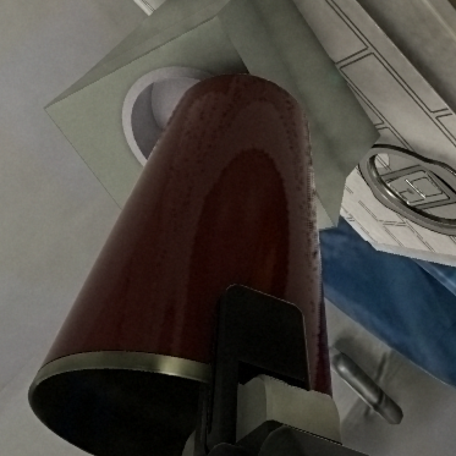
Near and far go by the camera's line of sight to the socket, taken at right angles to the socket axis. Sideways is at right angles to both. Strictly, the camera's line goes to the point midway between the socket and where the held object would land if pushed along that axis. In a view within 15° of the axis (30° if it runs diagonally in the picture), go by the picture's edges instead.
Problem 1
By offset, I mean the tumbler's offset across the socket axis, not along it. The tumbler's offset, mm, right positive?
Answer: 20.2 mm
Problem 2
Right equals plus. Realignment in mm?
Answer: -20.2 mm
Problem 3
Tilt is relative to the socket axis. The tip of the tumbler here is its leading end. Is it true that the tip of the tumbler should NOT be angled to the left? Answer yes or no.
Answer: yes
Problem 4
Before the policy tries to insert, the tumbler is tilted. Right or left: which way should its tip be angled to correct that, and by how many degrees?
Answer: Right, 11 degrees
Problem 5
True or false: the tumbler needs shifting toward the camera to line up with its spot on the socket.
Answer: False
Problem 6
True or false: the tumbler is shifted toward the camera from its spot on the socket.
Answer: True
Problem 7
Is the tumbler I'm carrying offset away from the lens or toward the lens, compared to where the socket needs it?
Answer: It's offset toward the lens.
